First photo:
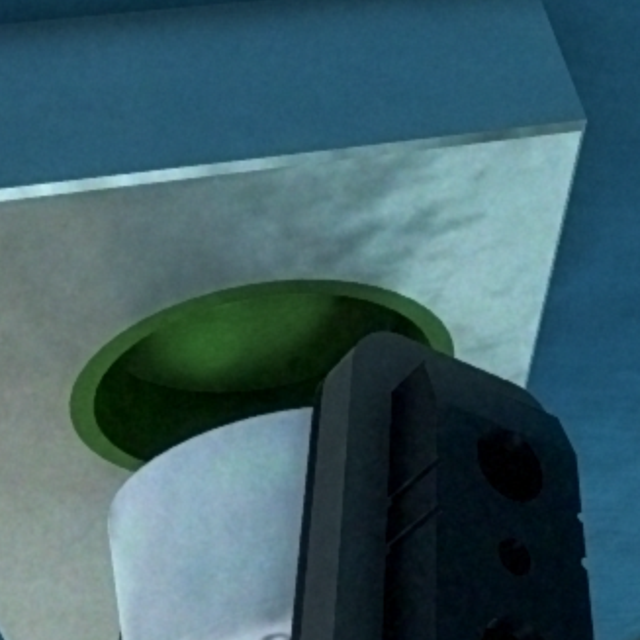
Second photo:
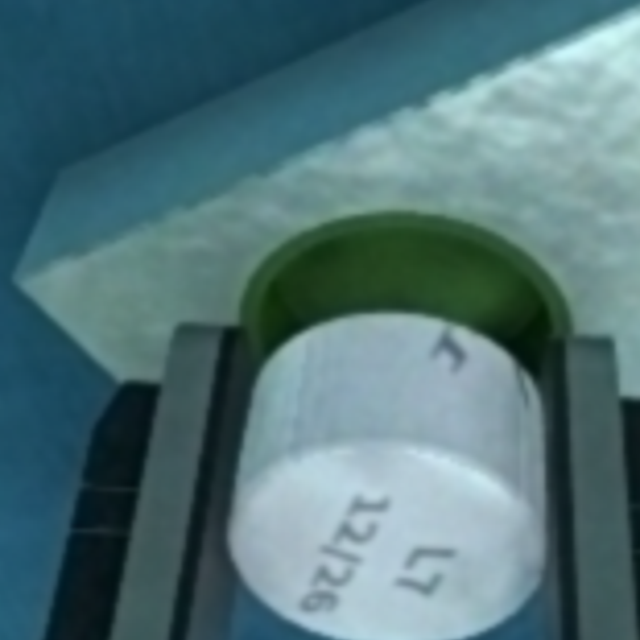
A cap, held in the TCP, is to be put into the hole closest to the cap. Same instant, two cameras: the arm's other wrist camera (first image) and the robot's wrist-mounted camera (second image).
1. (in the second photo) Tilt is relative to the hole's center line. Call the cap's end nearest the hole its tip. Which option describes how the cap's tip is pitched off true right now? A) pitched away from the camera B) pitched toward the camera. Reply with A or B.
A
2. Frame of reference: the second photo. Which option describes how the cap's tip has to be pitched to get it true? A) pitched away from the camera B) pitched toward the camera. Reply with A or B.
B
